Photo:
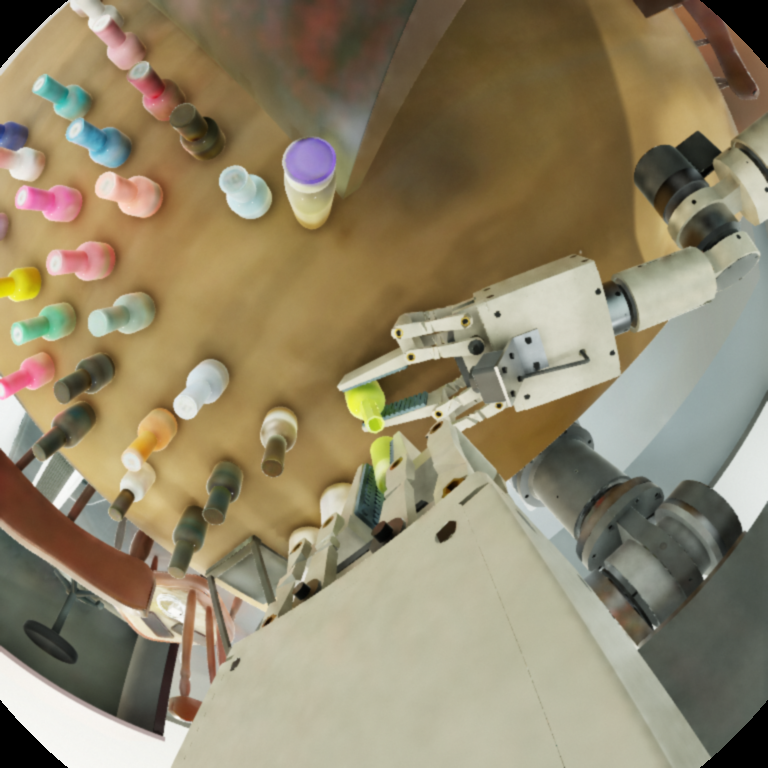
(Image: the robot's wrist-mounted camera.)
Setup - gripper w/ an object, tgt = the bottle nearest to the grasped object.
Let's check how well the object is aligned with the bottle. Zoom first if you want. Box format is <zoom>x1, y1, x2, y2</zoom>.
<zoom>330, 400, 430, 500</zoom>
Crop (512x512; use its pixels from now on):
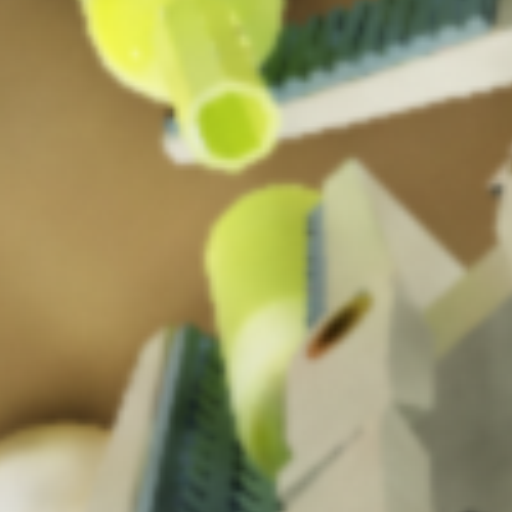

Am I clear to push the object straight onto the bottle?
No. Swing the object's rear end 2.4° to the right and 4.7° away from the viewer, pivoting on its leading end. Then push it straight on.
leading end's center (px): (281, 251)
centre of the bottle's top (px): (231, 126)
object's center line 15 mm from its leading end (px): (299, 314)
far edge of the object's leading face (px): (305, 312)
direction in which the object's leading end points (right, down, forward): [-0.12, -0.26, 0.96]
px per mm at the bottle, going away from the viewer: 6.9
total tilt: 5.2°
